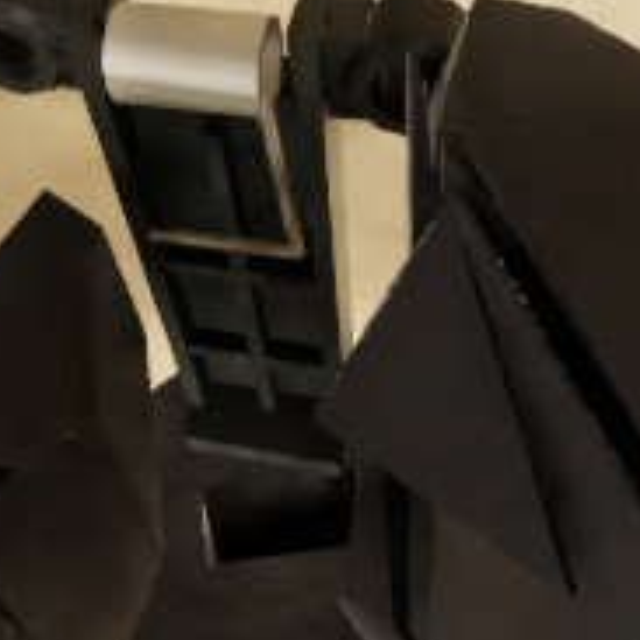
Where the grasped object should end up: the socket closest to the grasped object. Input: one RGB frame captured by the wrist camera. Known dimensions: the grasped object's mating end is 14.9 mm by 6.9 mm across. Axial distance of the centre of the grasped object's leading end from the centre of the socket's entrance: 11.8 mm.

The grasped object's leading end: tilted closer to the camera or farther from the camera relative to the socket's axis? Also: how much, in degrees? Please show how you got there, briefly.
If it were straight, the grasped object would be seen about 28° from end-on
It's seen about 28° from end-on
Its back end leans 28 - 28 = 0°
So: 0°

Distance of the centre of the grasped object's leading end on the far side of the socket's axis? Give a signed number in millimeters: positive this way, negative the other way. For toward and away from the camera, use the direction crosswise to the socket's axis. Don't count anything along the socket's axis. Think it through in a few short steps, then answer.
Leading end at (272, 429), socket at (285, 514)
Gap along the axis ≈ 11.8 mm
Pushed straight in, it lands at (276, 483)
Its miss has a component of 30.7 px farther from the camera
Scale that way ≈ 9.07 px/mm
Offset = 30.7 / 9.07 = 3.4 mm
So: 3.4

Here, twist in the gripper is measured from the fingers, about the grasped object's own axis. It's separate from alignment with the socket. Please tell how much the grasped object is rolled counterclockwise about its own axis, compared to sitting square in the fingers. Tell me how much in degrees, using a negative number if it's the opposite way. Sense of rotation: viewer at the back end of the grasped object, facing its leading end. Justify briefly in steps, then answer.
Across its leading end, its midline runs from (197, 416) to (350, 443)
Square in the fingers, that would run from (194, 435) to (351, 423)
So it's rolled about 15° clockwise
So: -15

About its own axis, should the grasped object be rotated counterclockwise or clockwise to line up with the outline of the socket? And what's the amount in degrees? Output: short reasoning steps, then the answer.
Across its leading end, its midline runs from (197, 416) to (350, 443)
Matched to the socket, that would run from (194, 442) to (350, 417)
So it's rolled about 21° clockwise
So: Counterclockwise, 21°

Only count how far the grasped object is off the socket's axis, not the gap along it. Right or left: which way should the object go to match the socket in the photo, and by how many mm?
Right, 0.7 mm
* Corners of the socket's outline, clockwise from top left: (200, 486), (358, 466), (373, 542), (207, 565)
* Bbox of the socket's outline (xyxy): [200, 466, 373, 565]
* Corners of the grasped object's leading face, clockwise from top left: (207, 385), (357, 410), (343, 476), (187, 448)
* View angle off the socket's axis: 24°
